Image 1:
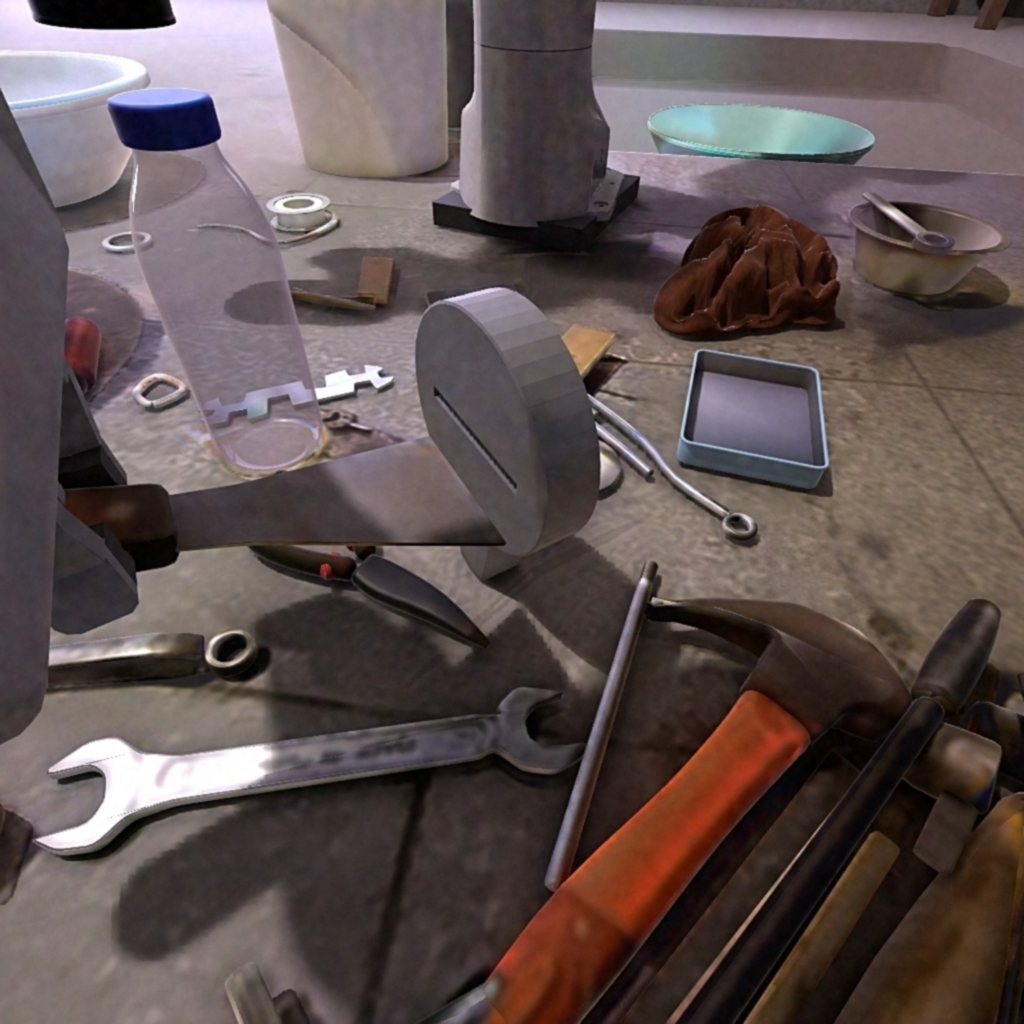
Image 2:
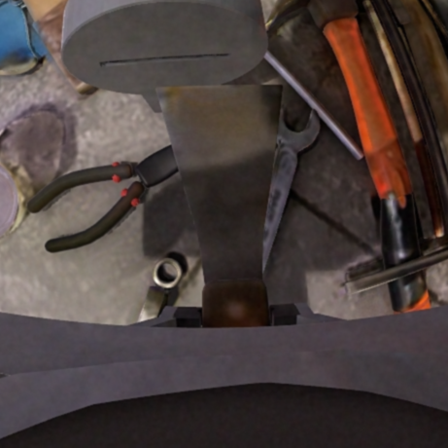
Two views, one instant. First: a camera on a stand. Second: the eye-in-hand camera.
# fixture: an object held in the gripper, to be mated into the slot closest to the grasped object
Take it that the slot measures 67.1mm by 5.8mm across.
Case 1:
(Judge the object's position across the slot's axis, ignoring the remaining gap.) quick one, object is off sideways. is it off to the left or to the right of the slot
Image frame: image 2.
to the right

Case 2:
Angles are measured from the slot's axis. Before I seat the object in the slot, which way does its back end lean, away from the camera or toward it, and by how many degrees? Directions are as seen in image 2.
Toward the camera, by 16 degrees.

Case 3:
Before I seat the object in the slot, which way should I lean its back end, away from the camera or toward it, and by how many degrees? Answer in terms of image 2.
Away from the camera, by 16 degrees.

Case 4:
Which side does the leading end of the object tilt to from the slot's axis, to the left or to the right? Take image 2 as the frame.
right

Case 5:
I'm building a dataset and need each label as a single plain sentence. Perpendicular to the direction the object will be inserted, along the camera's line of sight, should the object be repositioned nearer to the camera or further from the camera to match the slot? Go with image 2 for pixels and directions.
It should be repositioned further from the camera.

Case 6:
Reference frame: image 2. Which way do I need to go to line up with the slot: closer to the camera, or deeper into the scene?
Deeper into the scene.

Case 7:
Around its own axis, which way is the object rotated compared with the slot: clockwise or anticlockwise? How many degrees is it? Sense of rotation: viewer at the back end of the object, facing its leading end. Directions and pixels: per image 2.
anticlockwise, 3°

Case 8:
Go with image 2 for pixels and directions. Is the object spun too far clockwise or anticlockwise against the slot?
anticlockwise

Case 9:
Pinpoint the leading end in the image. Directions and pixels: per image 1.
[465, 486]

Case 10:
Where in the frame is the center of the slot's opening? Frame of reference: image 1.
[472, 436]

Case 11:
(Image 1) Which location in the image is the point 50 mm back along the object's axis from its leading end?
[327, 503]

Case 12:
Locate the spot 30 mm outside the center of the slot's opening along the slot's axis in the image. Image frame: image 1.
[403, 461]

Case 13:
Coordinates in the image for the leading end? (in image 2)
[219, 85]

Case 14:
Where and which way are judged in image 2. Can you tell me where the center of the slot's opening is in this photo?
[165, 59]

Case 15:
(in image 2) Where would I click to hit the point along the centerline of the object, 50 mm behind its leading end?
[227, 180]

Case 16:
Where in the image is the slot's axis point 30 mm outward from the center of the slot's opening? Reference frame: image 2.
[168, 115]

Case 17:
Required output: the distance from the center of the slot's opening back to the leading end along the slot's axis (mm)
17.5 mm

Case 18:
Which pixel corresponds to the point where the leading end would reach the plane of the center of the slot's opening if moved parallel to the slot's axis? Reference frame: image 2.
[216, 53]

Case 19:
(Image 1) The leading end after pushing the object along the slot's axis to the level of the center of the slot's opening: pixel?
[506, 470]

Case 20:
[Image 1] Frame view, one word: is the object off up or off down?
down
